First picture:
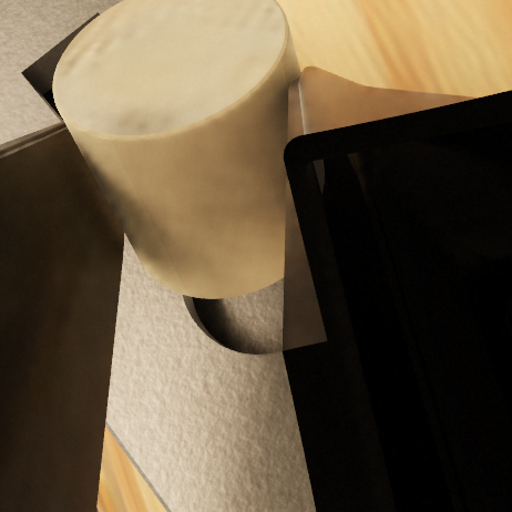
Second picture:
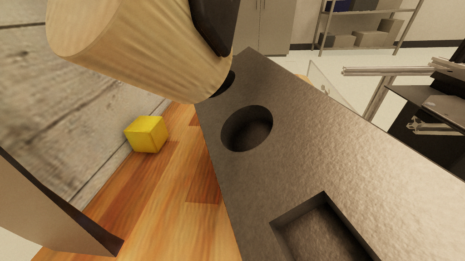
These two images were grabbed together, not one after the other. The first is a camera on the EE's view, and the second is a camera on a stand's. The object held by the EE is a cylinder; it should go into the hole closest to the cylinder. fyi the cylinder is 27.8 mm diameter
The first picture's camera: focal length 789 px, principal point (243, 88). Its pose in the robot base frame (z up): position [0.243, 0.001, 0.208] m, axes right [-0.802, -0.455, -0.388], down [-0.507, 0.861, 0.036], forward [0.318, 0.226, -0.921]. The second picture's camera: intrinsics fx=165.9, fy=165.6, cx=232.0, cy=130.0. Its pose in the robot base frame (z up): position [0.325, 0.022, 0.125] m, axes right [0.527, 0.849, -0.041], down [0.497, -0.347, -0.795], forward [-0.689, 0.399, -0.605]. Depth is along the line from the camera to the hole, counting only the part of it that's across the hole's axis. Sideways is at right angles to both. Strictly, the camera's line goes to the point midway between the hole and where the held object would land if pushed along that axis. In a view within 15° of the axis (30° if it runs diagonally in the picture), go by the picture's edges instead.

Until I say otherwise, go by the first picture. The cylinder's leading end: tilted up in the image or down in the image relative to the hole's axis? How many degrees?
down, 27.2°
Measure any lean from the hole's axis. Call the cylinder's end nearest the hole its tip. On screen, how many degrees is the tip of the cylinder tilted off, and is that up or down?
27.2°, down
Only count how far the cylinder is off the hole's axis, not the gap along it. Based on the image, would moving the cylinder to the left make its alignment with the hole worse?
Yes
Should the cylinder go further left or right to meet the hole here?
right
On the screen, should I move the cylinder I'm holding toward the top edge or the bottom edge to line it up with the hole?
bottom
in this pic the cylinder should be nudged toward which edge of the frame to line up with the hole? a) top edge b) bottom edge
b
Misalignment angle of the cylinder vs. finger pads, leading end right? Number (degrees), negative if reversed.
0.0
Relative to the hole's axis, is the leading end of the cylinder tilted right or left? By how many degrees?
right, 9.2°
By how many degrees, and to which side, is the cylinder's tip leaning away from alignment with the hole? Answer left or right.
9.2 degrees, right
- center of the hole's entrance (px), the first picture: (257, 272)
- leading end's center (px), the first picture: (231, 212)
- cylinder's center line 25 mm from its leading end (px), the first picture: (179, 77)
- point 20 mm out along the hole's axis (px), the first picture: (248, 255)
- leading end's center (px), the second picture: (194, 63)
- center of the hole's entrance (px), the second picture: (245, 126)
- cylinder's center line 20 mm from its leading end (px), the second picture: (137, 19)
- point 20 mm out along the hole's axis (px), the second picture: (225, 99)
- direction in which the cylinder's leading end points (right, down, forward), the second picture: [0.41, 0.11, 0.91]
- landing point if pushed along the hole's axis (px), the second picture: (244, 131)
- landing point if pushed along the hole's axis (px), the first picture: (253, 256)
